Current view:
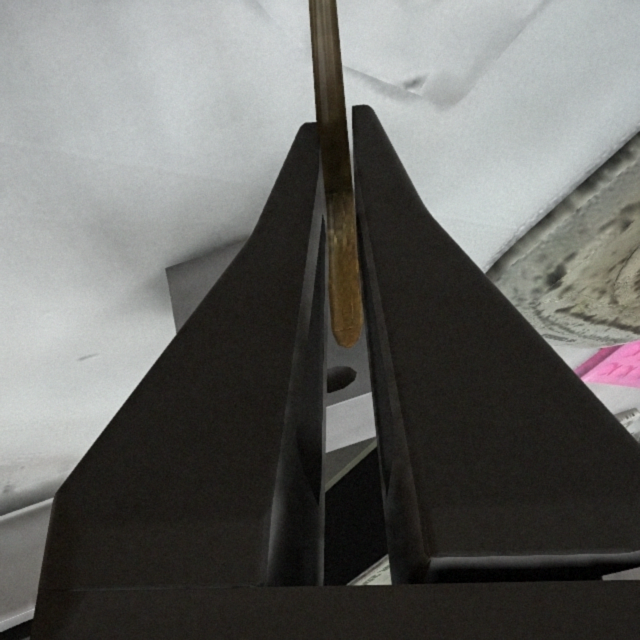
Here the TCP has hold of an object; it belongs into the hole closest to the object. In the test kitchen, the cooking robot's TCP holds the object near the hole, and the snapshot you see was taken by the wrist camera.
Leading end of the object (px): (348, 345)
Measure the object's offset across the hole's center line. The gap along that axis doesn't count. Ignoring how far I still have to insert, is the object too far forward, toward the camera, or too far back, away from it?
It's too far back.
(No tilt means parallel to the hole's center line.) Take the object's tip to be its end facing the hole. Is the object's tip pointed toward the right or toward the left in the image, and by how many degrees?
Toward the left, 5°
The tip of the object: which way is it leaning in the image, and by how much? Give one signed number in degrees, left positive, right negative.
5°
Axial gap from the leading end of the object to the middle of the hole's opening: 1.45 cm
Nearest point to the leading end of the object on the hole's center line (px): (325, 354)
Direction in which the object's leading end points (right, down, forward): [0.08, 0.53, 0.84]
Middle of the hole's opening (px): (333, 379)
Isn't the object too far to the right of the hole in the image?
Yes
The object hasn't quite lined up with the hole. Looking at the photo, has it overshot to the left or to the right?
It has overshot to the right.
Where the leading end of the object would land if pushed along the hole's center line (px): (355, 370)
